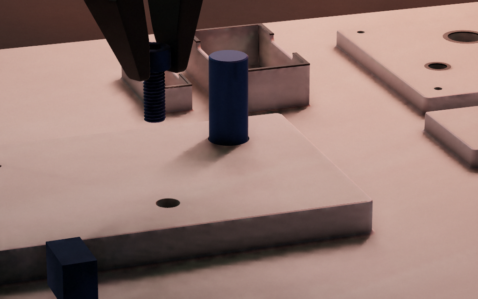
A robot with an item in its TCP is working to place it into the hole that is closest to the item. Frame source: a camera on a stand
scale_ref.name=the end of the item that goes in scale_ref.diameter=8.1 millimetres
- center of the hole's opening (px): (167, 202)
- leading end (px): (154, 119)
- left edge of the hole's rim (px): (155, 203)
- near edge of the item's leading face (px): (154, 123)
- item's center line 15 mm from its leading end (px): (154, 81)
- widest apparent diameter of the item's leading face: 22 px
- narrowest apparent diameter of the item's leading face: 7 px
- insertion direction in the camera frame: [0.00, 0.93, 0.36]
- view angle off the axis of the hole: 67 degrees
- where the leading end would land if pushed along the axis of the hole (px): (156, 199)
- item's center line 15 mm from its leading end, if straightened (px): (154, 81)

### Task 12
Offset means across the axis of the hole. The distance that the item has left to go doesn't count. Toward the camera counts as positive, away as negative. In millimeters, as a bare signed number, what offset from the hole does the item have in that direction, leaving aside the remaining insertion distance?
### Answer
-3.7

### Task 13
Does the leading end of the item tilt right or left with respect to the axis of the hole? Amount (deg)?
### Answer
0 degrees

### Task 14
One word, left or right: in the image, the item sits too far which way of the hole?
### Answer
left
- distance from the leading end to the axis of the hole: 5.8 mm
